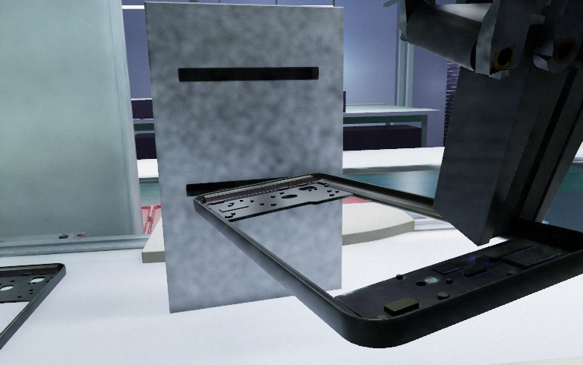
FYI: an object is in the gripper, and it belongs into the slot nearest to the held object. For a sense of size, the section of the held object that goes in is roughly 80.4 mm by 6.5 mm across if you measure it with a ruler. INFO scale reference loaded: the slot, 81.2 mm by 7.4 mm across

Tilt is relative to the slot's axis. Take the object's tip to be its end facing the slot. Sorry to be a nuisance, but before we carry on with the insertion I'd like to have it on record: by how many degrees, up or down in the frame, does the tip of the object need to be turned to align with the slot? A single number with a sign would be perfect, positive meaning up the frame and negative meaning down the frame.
+4°
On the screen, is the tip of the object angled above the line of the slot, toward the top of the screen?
No
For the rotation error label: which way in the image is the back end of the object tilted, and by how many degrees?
Right, 9°
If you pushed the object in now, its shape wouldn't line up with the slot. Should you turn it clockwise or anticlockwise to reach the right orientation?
Turn it clockwise.
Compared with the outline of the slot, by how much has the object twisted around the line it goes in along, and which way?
Anticlockwise, 5°.
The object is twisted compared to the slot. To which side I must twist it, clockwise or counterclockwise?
Clockwise
